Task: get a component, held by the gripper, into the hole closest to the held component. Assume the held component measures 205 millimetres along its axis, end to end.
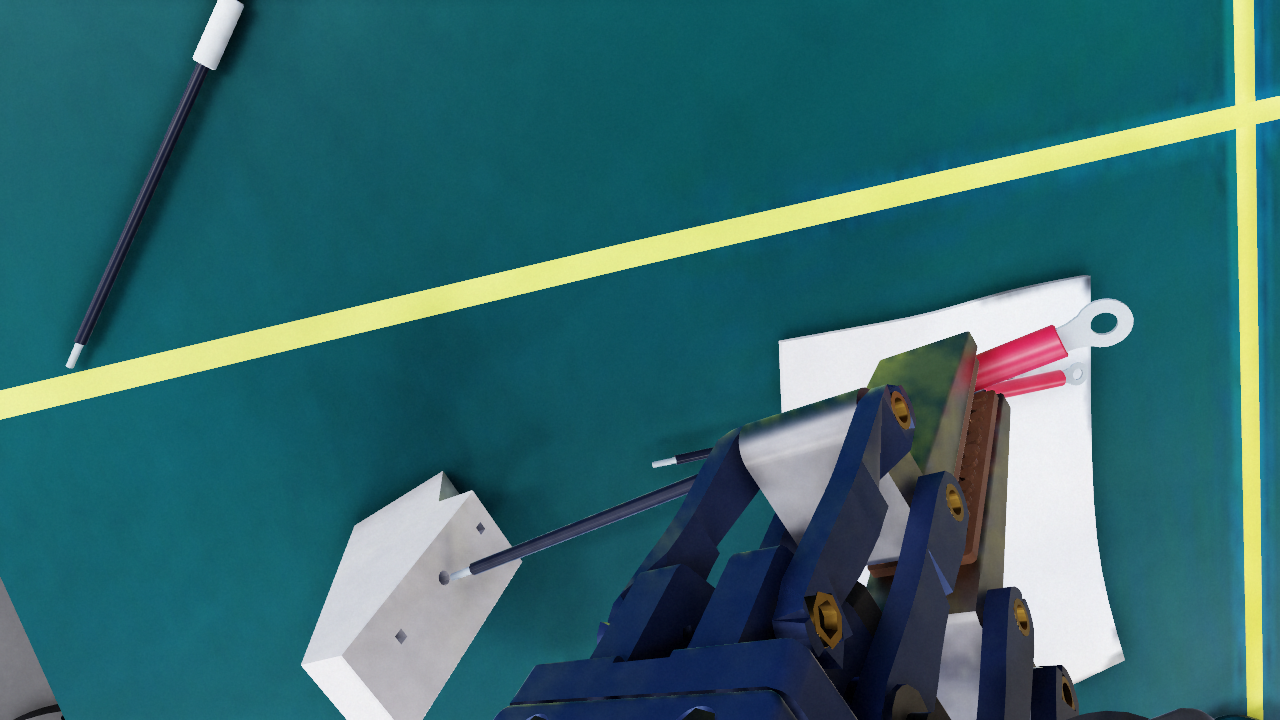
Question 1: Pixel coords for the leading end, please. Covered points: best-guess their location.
(452, 577)
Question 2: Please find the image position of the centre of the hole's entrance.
(444, 577)
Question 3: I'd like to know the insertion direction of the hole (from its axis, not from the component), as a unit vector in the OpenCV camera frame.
[-0.82, 0.33, 0.47]
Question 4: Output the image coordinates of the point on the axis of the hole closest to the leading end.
(448, 576)
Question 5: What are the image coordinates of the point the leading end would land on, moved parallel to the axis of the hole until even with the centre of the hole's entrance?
(448, 578)
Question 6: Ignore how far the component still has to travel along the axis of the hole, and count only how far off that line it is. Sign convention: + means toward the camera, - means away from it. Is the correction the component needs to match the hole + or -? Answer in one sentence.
The correction is +.
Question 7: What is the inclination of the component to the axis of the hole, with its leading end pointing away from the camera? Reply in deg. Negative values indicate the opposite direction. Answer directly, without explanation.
0
